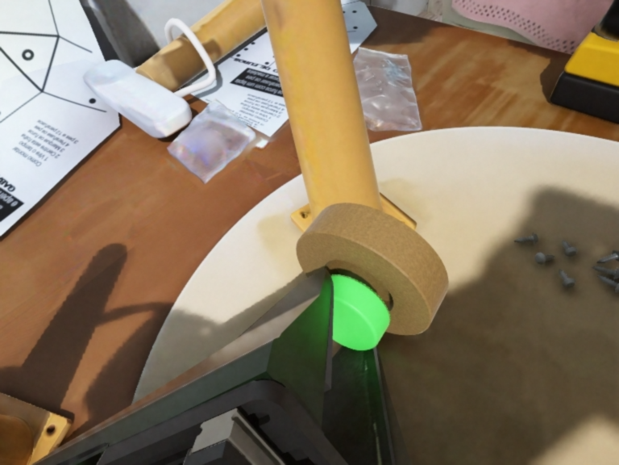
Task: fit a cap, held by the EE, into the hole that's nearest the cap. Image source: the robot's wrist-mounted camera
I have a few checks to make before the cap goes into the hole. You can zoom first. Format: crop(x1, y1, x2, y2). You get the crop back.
crop(310, 240, 440, 370)
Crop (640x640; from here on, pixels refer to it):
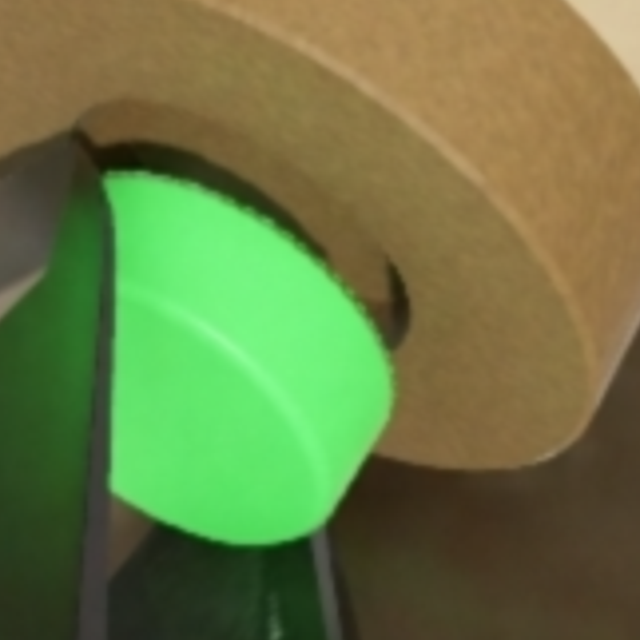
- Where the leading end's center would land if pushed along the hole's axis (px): [262, 243]
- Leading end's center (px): [216, 315]

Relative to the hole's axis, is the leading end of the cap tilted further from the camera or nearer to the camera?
Further

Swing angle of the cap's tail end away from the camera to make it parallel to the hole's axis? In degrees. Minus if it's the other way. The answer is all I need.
8
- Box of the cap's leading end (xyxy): [53, 171, 393, 450]
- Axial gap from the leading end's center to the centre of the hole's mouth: 8.2 mm
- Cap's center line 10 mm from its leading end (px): [158, 401]
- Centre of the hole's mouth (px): [233, 234]
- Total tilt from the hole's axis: 8°
